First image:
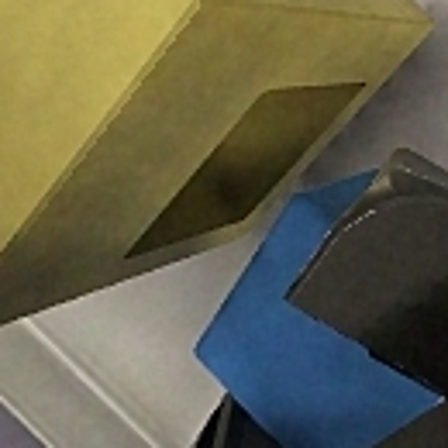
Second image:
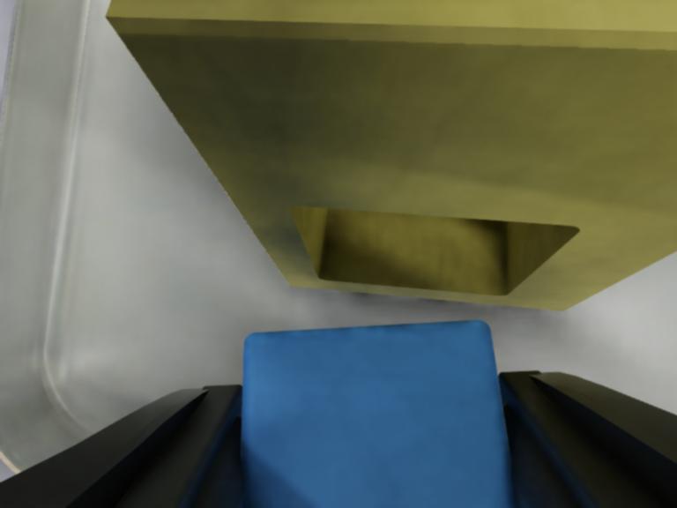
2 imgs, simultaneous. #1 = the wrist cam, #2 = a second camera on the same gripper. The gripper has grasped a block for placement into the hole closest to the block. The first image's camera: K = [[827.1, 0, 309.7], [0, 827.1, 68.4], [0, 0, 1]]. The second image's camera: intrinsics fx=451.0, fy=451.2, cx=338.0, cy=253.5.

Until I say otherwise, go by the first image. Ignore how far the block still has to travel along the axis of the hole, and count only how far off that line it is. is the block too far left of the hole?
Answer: yes

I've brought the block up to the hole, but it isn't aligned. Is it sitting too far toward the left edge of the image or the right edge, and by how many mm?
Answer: The left edge, 5 mm

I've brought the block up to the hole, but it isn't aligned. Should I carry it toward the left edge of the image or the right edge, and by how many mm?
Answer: The right edge, 5 mm

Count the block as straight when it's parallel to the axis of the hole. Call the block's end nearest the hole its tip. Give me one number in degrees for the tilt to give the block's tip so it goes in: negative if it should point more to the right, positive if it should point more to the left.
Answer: -8°

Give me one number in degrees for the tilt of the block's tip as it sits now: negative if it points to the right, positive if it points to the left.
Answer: +8°

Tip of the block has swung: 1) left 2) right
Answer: 1

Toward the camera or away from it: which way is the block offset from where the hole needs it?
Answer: Away

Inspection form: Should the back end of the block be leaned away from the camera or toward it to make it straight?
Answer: The back end should be leaned 5° away from the camera.

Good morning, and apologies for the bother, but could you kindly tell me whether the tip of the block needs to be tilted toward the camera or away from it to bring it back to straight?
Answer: Toward

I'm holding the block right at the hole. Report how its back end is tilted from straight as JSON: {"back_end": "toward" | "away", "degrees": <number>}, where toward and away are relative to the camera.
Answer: {"back_end": "toward", "degrees": 5}
